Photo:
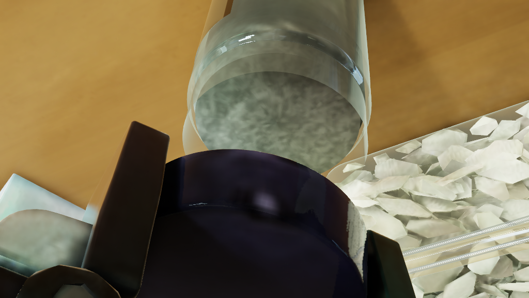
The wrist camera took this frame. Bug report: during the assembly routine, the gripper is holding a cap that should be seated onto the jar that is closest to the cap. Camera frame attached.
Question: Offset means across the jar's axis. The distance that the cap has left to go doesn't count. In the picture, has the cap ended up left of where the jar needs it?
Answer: Yes
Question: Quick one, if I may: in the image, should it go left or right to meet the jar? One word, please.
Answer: right
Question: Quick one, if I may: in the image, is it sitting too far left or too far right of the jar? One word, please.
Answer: left
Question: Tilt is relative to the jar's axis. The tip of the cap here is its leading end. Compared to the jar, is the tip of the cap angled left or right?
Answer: Right.
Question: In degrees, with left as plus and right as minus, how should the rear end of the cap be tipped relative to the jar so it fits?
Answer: -3°
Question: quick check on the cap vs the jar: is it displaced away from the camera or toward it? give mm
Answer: away from the camera, 3.1 mm
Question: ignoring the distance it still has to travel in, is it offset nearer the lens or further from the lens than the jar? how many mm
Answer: further from the lens, 3.1 mm
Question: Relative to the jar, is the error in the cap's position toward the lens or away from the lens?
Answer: Away from the lens
